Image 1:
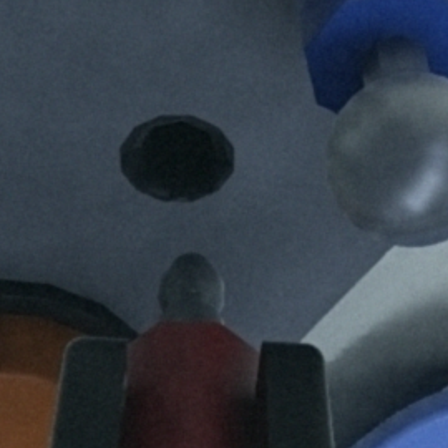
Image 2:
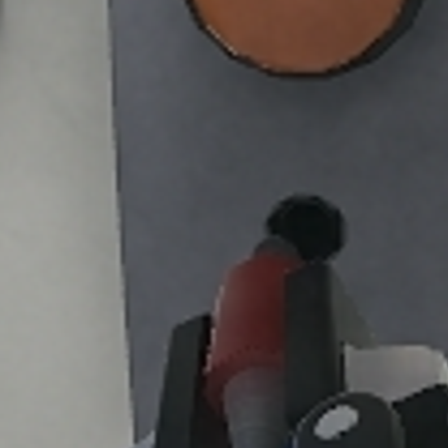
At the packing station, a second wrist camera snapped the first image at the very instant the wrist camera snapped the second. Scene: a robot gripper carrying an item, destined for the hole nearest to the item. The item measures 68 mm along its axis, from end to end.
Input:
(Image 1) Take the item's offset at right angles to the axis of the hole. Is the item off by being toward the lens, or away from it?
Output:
Away from the lens, 5 mm.
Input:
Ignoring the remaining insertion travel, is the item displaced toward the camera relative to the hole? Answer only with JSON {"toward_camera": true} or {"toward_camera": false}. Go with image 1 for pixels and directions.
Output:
{"toward_camera": false}
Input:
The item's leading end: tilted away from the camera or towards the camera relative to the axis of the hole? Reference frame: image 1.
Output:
Away
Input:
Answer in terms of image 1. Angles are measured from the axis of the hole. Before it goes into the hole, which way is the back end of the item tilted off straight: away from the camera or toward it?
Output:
The back end is tilted 5° toward the camera.
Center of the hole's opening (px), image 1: (177, 159)
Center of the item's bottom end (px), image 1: (191, 266)
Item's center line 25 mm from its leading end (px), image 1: (188, 417)
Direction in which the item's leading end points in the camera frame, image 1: [0.00, -0.64, 0.77]
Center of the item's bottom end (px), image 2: (275, 247)
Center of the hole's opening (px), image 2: (305, 231)
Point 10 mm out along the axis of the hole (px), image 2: (302, 253)
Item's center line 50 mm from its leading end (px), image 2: (261, 416)
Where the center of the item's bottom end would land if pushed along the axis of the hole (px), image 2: (283, 215)
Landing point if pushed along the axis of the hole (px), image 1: (192, 186)
